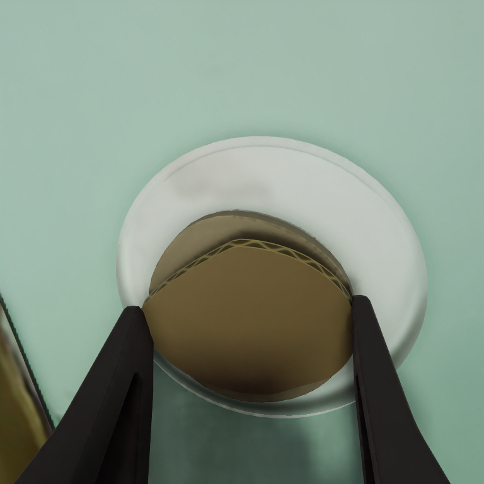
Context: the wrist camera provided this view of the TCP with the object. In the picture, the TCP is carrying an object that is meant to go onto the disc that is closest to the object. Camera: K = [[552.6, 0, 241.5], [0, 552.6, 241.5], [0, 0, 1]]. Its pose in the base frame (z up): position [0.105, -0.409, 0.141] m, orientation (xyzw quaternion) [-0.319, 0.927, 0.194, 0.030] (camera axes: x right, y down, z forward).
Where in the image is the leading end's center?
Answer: [248, 321]
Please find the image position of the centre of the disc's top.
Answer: [249, 314]
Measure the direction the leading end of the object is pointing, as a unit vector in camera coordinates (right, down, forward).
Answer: [0.14, -0.64, 0.75]
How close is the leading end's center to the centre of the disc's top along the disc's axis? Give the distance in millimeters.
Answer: 10.0 mm
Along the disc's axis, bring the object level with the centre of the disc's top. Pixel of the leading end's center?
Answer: [254, 303]
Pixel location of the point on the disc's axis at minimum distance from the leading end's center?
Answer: [243, 332]
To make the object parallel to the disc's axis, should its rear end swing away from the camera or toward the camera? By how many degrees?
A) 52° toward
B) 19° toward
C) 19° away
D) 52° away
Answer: B
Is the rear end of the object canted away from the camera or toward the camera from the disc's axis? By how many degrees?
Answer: Away, 19°
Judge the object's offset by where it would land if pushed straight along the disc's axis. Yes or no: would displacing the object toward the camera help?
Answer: No
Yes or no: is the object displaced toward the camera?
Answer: Yes
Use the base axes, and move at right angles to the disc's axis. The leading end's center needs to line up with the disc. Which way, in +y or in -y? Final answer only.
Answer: +y
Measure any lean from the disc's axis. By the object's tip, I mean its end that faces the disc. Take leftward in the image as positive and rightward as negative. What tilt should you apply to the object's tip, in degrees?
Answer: -7°
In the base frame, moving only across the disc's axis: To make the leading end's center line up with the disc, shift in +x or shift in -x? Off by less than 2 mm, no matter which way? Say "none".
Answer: none
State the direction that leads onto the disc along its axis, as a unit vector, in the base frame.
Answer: [0.00, 0.00, -1.00]
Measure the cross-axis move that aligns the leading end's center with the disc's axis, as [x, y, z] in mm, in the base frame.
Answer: [-1.0, 3.4, 0.0]
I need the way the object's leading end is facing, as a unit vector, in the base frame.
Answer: [0.22, -0.26, -0.94]
